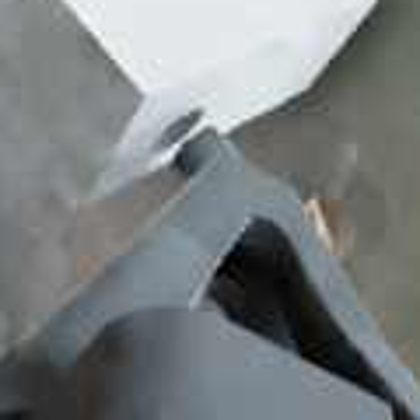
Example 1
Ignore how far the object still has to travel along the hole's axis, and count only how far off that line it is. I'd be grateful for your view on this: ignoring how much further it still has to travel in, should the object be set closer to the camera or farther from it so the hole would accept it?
farther

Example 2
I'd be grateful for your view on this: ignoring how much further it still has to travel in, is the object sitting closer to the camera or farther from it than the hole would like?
closer
